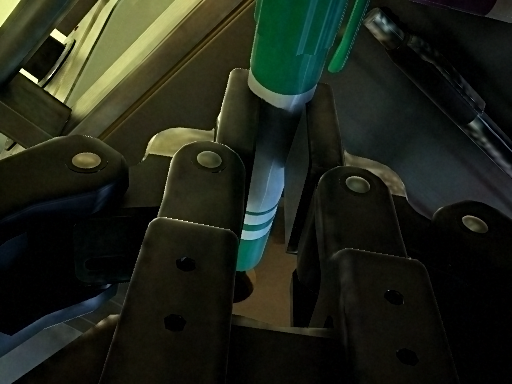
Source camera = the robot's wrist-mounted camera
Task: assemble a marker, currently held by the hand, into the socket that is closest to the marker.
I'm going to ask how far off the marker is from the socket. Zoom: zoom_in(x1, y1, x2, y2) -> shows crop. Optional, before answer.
zoom_in(170, 140, 350, 320)
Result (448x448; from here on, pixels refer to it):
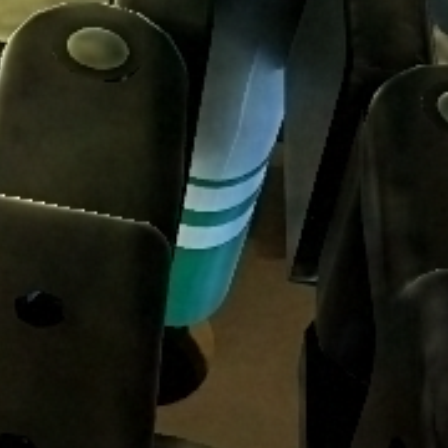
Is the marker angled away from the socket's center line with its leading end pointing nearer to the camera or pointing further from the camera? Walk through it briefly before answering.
If it were straight, the marker would be seen about 23° from end-on
It's seen about 26° from end-on
Its tail end leans 26 - 23 = 3° further from the camera, so its leading end points nearer to the camera
Final answer: Nearer
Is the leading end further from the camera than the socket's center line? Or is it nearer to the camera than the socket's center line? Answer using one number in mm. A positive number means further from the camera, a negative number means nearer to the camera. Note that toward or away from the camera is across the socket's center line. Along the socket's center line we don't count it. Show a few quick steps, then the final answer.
Leading end at (173, 275), socket at (151, 344)
Gap along the axis ≈ 14.5 mm
Pushed straight in, it lands at (161, 315)
Its miss has a component of 30.9 px further from the camera
Scale that way ≈ 6.94 px/mm
Offset = 30.9 / 6.94 = 4.5 mm
Final answer: +4.5
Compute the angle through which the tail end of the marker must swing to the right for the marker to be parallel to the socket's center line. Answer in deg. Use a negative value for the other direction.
+1
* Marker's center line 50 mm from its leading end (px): (227, 60)
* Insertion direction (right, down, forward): [-0.13, 0.46, 0.88]
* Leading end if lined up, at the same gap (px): (162, 306)
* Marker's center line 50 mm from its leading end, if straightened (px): (228, 89)
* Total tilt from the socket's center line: 4°
